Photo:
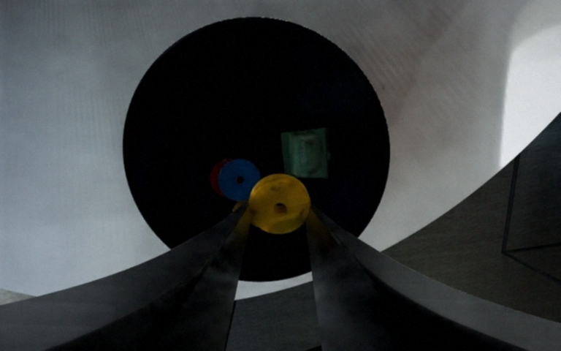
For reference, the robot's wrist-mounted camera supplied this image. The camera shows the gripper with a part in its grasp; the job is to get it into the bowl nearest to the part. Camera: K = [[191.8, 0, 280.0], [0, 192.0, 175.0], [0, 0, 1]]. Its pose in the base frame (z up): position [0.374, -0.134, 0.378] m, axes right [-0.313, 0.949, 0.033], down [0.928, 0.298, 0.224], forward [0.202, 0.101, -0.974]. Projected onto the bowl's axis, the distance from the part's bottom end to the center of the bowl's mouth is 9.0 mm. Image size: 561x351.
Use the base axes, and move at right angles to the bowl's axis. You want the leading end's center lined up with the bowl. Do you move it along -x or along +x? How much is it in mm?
13 mm -x

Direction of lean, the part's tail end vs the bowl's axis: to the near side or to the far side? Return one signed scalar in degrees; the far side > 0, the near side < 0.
8

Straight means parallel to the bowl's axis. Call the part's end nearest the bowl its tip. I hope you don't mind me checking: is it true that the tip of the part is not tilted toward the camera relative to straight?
No

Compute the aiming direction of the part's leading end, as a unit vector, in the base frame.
[-0.13, -0.05, -0.99]

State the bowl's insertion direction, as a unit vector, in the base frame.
[0.00, 0.00, -1.00]

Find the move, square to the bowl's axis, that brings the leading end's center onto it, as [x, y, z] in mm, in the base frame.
[-13.0, -17.3, 0.0]

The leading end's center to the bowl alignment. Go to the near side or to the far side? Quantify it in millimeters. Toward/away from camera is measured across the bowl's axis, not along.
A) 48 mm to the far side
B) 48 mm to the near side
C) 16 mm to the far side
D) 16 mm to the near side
D

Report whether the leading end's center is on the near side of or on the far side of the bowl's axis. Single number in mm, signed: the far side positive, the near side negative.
16

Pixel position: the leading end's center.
[279, 200]

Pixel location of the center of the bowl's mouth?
[259, 169]

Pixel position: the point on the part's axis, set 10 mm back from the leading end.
[279, 208]

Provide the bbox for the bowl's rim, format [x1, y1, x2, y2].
[125, 20, 387, 279]

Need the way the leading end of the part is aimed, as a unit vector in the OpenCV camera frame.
[-0.04, -0.36, 0.93]

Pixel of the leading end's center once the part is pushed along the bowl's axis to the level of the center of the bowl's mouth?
[278, 195]
